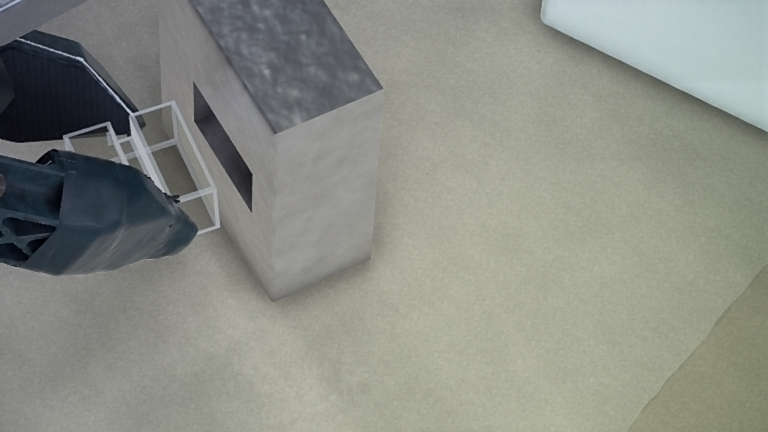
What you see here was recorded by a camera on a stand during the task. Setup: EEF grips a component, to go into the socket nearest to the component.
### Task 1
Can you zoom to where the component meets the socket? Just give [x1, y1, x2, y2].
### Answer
[110, 20, 360, 270]
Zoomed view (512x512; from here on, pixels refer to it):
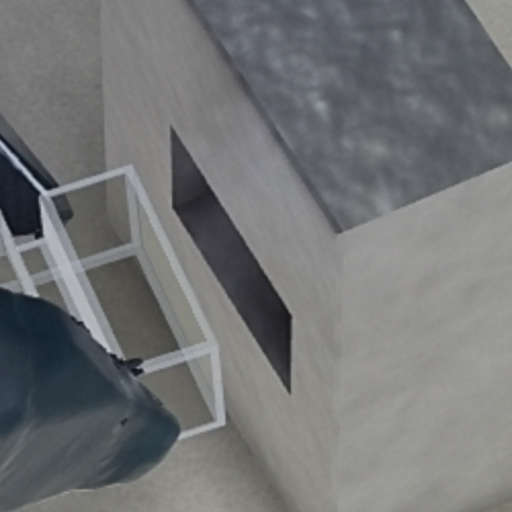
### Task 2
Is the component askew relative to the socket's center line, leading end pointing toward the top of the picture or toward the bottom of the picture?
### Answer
Down
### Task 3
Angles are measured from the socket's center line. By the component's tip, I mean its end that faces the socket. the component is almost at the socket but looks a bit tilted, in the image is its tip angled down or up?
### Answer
its tip is angled down.
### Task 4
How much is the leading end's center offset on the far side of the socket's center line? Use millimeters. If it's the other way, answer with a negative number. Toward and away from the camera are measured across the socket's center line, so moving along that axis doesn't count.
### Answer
3.7
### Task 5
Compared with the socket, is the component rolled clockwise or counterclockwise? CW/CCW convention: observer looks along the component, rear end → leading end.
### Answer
Counterclockwise
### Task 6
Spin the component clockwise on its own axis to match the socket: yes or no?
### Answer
Yes
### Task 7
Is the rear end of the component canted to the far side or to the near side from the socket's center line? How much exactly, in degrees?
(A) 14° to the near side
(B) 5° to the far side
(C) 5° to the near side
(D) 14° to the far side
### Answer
B
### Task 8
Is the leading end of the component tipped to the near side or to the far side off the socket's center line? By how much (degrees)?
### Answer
5° to the near side
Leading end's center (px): [178, 293]
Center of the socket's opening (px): [230, 260]
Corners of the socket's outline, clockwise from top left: [170, 123], [292, 315], [291, 397], [172, 207]
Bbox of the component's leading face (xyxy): [132, 164, 225, 424]
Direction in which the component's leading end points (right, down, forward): [0.92, -0.31, 0.23]
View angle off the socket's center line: 75°
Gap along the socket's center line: 6.3 mm
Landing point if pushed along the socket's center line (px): [227, 273]
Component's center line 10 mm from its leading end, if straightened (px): [101, 326]
